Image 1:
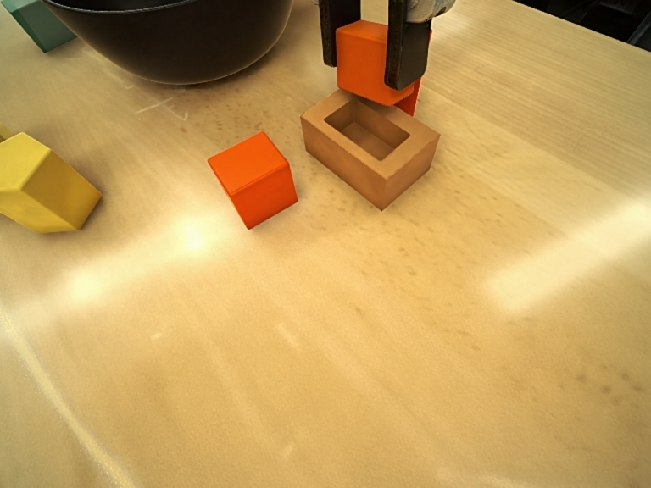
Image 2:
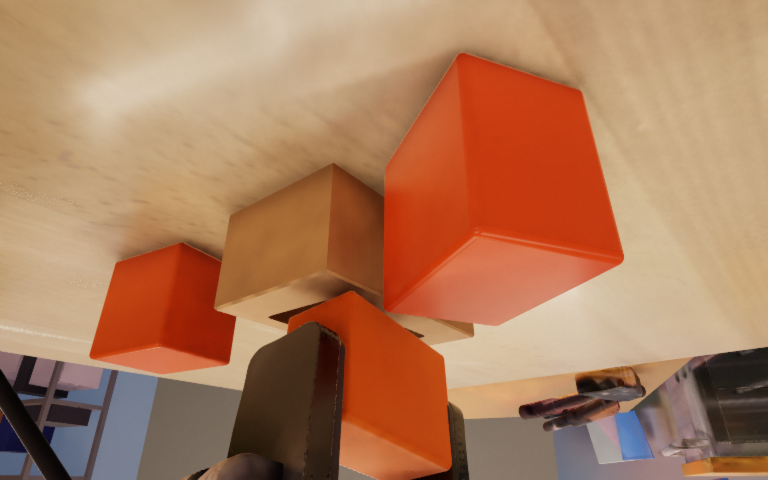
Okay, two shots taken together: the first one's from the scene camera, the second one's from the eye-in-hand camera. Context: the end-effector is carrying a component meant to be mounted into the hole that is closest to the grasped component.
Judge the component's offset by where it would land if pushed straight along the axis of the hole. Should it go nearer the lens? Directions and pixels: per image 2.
No
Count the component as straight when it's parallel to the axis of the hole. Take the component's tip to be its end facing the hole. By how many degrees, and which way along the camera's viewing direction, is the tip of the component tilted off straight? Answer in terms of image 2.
15° away from the camera
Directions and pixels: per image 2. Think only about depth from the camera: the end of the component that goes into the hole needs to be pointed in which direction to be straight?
Toward the camera
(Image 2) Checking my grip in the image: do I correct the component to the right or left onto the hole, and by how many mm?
Left, 5.3 mm
